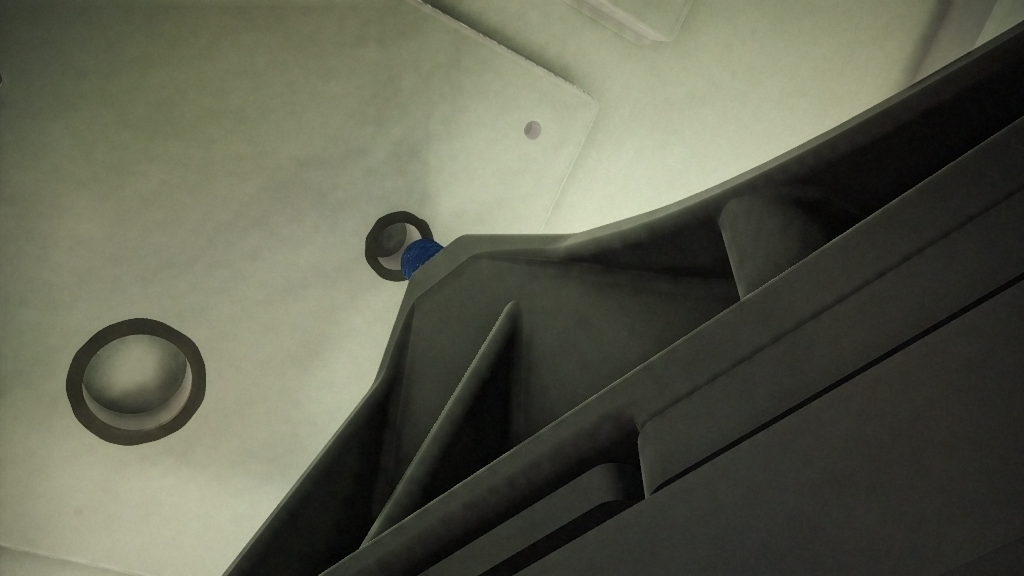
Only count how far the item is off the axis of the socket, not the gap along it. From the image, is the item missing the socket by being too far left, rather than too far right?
No
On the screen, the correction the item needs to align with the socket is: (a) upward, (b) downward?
(a) upward
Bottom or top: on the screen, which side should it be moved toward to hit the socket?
top
